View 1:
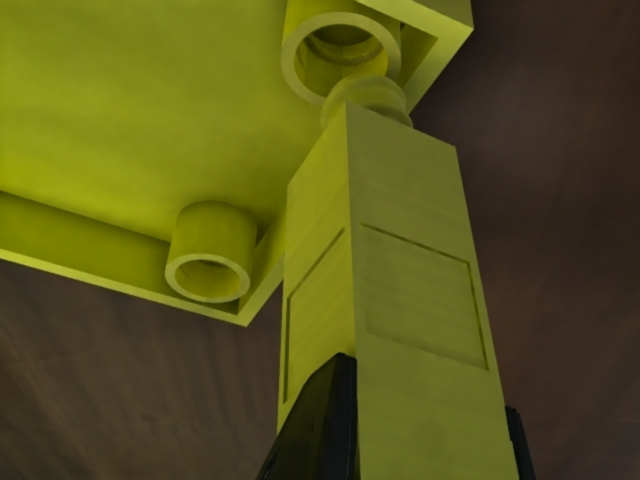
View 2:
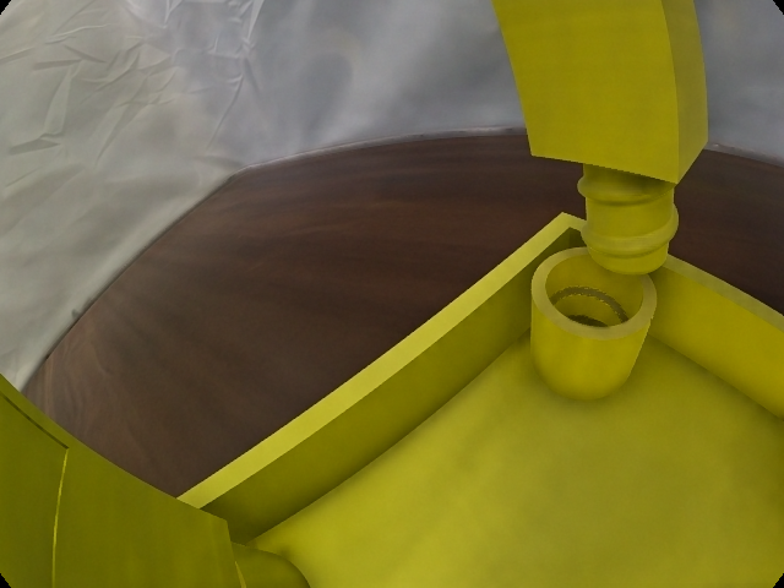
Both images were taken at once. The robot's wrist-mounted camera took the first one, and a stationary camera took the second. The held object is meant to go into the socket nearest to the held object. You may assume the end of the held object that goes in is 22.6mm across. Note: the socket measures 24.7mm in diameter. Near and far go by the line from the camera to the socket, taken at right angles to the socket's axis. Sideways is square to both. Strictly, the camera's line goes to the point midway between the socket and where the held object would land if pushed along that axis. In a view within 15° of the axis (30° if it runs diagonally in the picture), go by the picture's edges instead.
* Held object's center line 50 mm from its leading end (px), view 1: (375, 241)
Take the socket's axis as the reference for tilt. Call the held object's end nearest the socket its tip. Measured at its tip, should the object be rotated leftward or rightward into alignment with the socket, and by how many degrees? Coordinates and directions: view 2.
Leftward, 4°
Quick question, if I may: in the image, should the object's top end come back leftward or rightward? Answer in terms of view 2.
It should come back 4° rightward.
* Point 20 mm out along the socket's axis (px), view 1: (338, 115)
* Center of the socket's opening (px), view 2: (595, 286)
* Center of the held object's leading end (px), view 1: (365, 102)
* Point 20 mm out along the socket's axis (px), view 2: (603, 213)
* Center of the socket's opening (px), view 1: (340, 63)
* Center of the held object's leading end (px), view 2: (627, 249)
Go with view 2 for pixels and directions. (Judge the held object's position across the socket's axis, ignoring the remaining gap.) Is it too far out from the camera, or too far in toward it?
Too far out from the camera, 8 mm.
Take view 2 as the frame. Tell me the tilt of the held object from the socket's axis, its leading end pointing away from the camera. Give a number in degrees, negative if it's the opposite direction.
-2
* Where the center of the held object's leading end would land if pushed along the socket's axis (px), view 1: (365, 85)
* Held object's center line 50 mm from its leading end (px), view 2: (609, 22)
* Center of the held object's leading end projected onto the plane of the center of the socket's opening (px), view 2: (622, 272)
